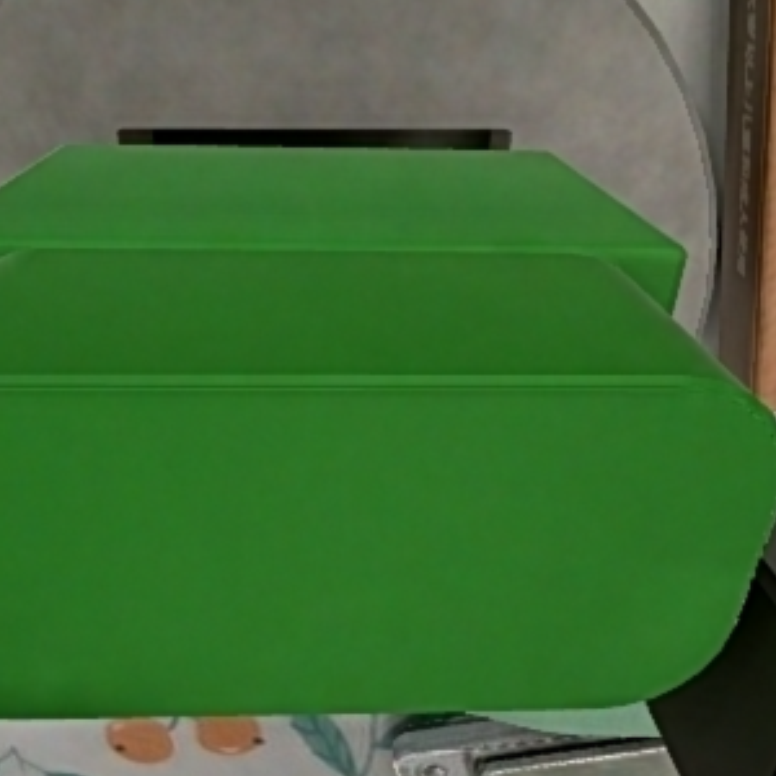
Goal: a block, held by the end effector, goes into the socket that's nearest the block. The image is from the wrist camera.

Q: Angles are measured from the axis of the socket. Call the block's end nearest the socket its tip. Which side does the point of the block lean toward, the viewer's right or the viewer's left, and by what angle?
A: The viewer's left, 4°
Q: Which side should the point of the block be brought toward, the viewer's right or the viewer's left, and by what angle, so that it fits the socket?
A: The viewer's right, 4°
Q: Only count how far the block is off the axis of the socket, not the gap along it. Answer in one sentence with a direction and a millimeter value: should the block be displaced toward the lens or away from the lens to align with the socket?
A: It should be displaced 3.8 mm away from the lens.
